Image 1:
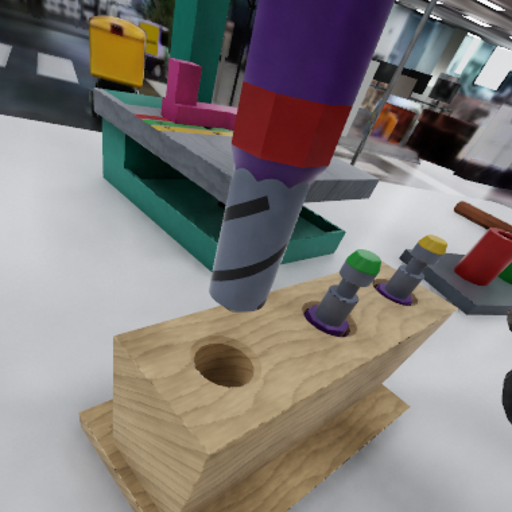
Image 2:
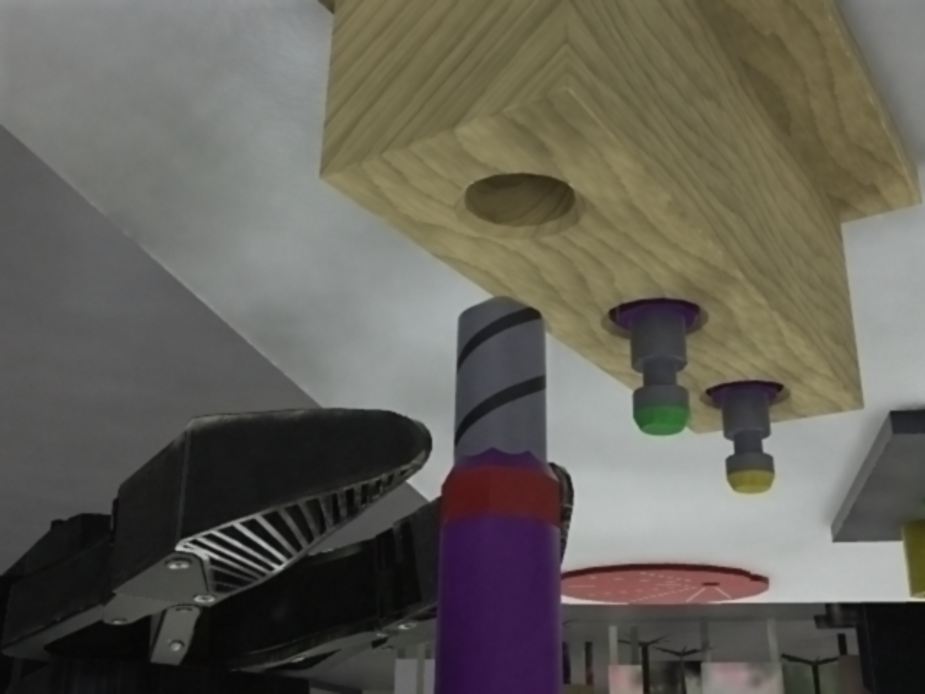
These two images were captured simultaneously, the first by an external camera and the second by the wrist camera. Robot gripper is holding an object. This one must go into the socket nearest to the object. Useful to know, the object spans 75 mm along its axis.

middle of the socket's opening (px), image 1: (226, 360)
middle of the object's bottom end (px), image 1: (233, 306)
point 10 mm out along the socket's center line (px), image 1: (238, 329)
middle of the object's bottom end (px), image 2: (501, 302)
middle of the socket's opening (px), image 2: (519, 208)
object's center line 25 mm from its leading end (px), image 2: (499, 476)
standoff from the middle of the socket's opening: 17 mm
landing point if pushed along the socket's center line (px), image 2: (503, 194)
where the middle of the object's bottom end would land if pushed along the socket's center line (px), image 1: (213, 365)

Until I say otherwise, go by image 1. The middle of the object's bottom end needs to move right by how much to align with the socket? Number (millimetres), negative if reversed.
3

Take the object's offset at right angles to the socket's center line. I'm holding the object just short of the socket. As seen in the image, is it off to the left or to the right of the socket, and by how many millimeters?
To the left, 3 mm

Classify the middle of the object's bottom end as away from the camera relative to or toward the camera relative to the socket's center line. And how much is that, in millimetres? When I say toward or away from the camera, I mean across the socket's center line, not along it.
4 mm toward

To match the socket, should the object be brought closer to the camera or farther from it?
Farther

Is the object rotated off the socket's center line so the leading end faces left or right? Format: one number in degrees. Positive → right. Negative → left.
3

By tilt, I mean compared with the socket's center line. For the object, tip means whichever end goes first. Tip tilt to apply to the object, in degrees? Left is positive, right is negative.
+3°

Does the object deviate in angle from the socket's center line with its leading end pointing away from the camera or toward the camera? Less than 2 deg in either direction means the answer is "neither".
neither

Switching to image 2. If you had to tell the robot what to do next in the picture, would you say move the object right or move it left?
I'd say move it right.

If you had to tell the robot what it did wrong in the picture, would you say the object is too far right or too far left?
I'd say it's too far left.
